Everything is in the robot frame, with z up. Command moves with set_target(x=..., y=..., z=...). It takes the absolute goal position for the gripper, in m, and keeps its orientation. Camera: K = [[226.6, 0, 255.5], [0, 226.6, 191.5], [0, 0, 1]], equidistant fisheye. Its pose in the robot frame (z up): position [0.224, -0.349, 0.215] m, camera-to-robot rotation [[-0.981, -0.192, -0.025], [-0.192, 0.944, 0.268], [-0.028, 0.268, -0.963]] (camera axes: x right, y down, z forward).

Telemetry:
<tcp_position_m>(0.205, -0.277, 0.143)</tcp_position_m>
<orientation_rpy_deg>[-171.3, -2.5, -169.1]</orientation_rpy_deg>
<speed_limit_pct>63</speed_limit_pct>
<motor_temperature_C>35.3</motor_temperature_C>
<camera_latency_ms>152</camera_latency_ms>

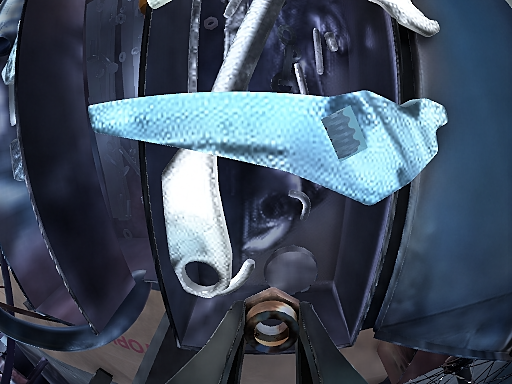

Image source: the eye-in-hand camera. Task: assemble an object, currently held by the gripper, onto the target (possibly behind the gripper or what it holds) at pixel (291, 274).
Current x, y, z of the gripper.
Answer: (0.205, -0.277, 0.143)

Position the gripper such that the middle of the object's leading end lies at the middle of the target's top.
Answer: set_target(x=0.193, y=-0.279, z=0.113)
